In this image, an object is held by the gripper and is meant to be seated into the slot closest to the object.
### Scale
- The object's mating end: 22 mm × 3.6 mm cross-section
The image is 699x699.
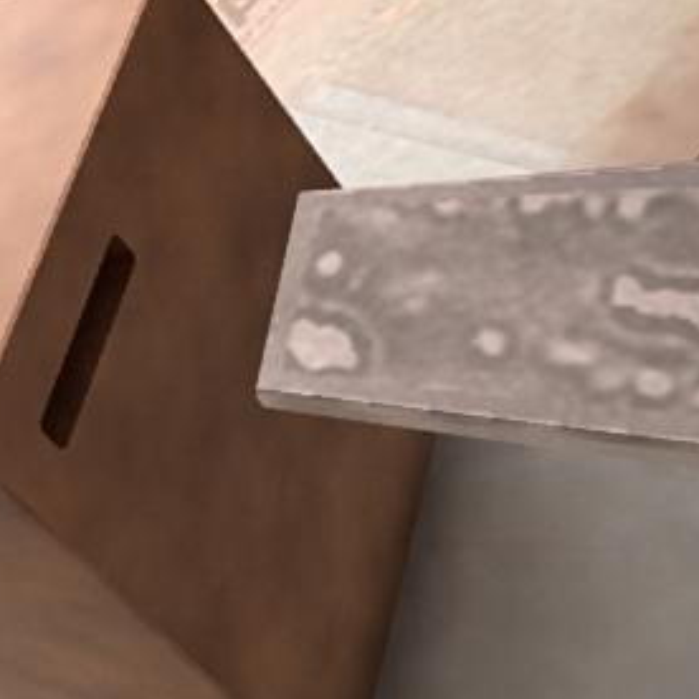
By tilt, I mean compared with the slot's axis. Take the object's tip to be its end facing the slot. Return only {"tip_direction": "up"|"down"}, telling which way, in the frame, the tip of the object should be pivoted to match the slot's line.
{"tip_direction": "down"}

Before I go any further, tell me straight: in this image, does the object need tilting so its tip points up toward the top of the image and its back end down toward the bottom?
No

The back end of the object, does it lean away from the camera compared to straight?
Yes

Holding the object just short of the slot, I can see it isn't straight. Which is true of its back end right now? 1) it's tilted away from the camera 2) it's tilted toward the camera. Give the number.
1

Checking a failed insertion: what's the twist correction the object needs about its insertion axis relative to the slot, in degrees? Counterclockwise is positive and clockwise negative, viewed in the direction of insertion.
-9.8°

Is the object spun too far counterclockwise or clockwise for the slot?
Counterclockwise

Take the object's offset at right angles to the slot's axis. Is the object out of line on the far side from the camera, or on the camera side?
On the far side from the camera, 2 mm.

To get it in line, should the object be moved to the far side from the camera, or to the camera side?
To the camera side, 2 mm.

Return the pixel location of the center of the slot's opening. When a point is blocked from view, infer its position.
(89, 338)

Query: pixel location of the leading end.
(282, 297)

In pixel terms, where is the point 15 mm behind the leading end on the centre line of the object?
(472, 302)

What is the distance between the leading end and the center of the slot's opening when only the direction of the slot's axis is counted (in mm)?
19 mm

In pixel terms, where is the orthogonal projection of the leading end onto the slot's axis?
(274, 318)

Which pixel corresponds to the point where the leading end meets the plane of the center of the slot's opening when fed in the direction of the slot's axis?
(98, 319)
